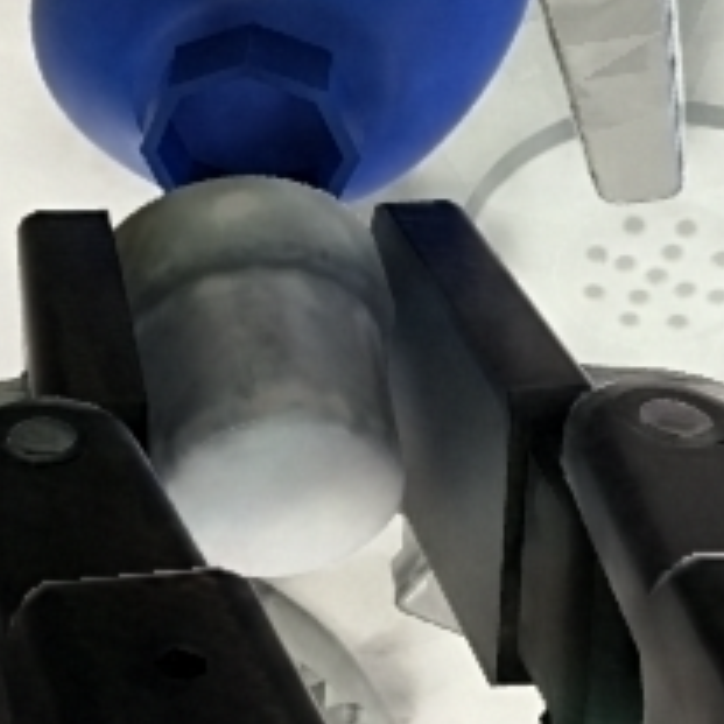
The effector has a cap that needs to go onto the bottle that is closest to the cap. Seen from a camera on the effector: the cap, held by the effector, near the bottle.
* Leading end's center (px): [230, 283]
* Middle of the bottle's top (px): [248, 155]
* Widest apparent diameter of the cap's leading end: 299 px
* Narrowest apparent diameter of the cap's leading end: 214 px
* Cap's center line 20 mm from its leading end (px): [272, 464]
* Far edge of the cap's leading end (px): [215, 388]
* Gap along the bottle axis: 17.8 mm
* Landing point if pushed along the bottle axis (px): [248, 156]
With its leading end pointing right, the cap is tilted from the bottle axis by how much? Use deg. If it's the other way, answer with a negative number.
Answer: -14.2
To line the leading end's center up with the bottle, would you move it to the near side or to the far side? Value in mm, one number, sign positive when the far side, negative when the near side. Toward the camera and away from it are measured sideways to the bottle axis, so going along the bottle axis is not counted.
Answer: -0.1
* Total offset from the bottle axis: 0.1 mm
